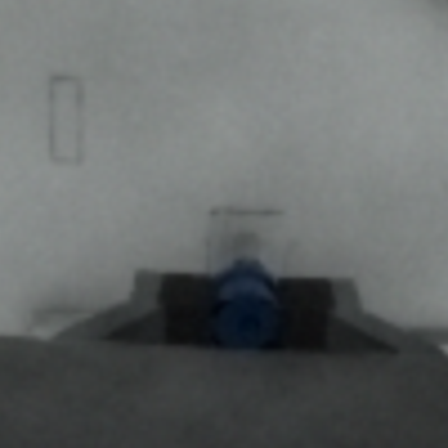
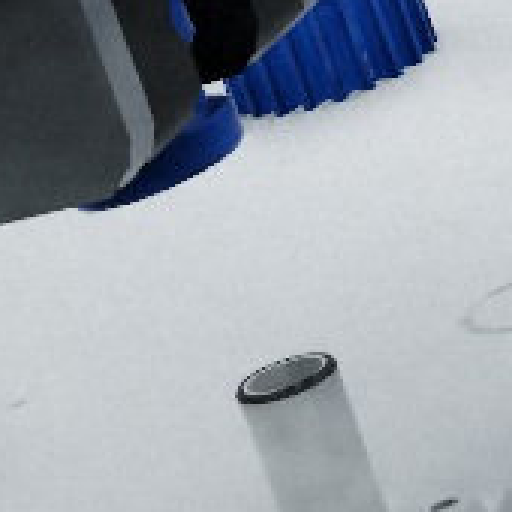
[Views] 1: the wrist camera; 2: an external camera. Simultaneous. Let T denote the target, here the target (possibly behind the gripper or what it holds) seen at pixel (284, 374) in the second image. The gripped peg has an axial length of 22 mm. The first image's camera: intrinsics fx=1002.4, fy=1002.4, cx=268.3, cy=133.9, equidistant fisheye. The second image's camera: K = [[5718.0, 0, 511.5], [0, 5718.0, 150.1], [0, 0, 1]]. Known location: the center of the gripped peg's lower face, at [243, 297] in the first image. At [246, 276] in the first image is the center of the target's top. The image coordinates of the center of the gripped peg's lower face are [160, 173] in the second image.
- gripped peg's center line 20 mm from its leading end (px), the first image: [245, 337]
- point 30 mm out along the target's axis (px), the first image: [246, 342]
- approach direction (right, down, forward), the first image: [-0.02, -0.28, 0.96]
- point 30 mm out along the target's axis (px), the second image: [158, 21]
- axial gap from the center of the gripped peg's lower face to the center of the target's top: 18.4 mm
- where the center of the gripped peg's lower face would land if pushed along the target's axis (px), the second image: [237, 387]
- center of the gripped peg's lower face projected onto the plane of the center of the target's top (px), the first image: [244, 260]
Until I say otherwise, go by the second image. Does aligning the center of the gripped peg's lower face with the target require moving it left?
no
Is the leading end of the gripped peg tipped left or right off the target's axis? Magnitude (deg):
right, 4°
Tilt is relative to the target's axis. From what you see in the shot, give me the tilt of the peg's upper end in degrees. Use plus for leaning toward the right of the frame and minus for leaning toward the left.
-4°
